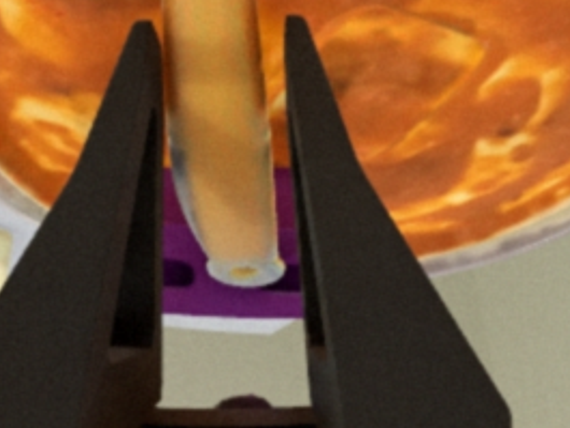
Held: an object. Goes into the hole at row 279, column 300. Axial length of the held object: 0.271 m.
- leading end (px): (248, 282)
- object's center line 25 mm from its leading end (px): (242, 245)
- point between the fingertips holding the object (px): (220, 31)
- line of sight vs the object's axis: 24.5°
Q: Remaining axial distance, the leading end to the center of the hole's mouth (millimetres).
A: Hard to tell from nearly end-on: probably 0 to 15 mm. A side view would settle it.
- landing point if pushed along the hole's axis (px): (247, 282)
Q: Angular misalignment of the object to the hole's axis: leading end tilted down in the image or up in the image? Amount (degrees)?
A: 26.2° down
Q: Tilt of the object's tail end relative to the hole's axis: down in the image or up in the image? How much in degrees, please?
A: 26.2° up
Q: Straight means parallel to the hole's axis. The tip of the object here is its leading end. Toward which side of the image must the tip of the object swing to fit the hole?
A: Left
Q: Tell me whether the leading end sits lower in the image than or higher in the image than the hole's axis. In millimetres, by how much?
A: 0.4 mm lower
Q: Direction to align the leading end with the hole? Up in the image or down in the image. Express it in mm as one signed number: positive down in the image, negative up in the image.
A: -0.4
